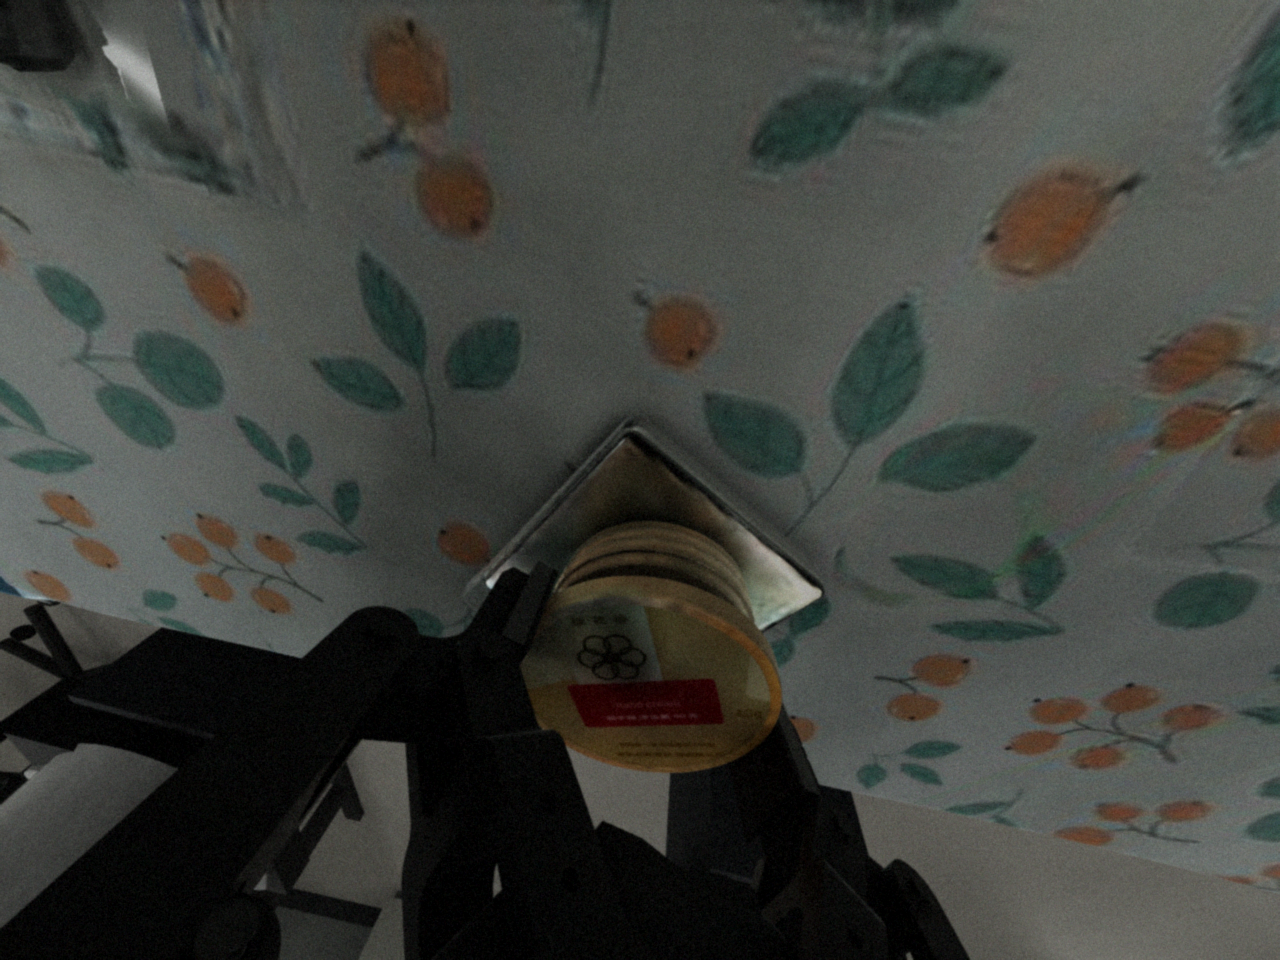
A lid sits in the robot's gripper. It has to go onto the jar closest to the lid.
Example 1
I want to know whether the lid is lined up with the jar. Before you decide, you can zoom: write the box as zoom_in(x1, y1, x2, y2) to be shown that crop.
zoom_in(400, 380, 820, 800)
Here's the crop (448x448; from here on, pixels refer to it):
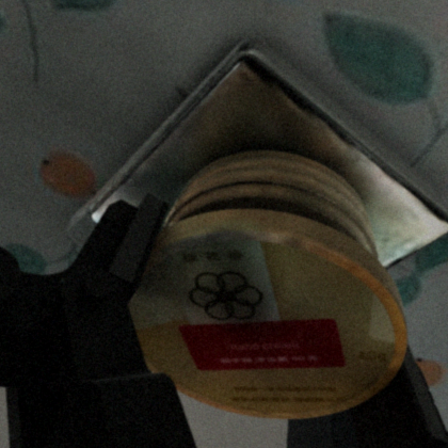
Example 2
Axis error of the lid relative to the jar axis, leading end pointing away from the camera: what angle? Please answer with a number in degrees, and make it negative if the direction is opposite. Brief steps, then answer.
Leading end at (261, 314)
10 mm back along its center line: (256, 348)
If it were straight, that would be at (256, 349)
The difference has a component of 0.2 px toward the camera
At about 2.41 px/mm, that's 0.2 / 2.41 = 0.1 mm
Its tail end leans asin(0.1 / 10) = 1° that way, so its leading end points away from the camera
Answer: +1
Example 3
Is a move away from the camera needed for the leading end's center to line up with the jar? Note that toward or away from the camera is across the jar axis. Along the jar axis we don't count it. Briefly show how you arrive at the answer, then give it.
Leading end at (261, 314), jar at (264, 283)
Gap along the axis ≈ 20.6 mm
Pushed straight on, it lands at (268, 256)
Its miss has a component of 27.3 px toward the camera
Scale that way ≈ 2.19 px/mm
Offset = 27.3 / 2.19 = 12.5 mm
Answer: yes
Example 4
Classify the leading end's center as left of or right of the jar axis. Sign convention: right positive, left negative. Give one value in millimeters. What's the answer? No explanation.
+0.3
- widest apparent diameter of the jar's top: 222 px
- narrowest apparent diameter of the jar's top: 152 px
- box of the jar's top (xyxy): [155, 197, 376, 351]
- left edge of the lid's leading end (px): (127, 293)
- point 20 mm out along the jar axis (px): (256, 340)
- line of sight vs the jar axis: 50°
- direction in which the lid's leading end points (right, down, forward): [0.12, -0.47, 0.87]
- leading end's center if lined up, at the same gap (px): (256, 342)
